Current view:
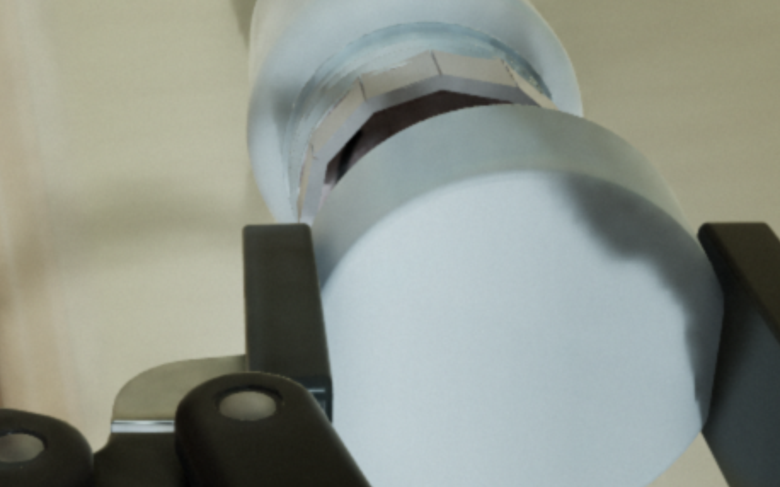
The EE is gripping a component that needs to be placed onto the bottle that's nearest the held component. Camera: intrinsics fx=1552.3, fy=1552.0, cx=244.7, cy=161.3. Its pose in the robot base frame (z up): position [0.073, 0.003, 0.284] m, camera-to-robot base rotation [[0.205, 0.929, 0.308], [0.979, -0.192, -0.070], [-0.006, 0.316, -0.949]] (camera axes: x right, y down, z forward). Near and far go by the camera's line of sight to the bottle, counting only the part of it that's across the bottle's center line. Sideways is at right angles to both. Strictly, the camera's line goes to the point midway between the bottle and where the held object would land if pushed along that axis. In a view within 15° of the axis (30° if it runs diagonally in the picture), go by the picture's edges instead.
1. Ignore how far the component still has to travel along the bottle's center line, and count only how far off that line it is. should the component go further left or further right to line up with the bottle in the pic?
further left

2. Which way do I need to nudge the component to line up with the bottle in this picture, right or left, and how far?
Left, 2.5 mm

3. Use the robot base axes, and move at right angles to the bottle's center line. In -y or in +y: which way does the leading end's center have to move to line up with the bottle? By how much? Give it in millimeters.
2.3 mm -y

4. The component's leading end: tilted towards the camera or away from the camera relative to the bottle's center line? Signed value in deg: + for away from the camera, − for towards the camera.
-6

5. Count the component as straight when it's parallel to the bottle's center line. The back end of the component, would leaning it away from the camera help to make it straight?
No

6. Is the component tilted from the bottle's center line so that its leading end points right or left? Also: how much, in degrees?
2° right

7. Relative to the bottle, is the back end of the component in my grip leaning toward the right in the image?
No

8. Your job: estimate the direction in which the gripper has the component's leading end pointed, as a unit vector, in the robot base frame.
[-0.11, 0.03, -0.99]

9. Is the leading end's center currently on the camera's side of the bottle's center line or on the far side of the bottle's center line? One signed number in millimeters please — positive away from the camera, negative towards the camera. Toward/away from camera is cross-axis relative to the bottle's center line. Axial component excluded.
-0.6

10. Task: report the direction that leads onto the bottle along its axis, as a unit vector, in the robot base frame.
[0.00, 0.00, -1.00]

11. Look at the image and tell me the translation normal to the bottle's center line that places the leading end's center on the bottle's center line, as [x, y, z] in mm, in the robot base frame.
[0.9, -2.3, 0.0]
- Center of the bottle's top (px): (448, 216)
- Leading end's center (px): (494, 283)
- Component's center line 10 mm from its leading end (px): (507, 329)
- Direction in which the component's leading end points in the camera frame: [0.01, -0.42, 0.91]
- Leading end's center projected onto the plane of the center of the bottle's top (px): (465, 206)
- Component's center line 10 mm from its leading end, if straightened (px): (508, 320)
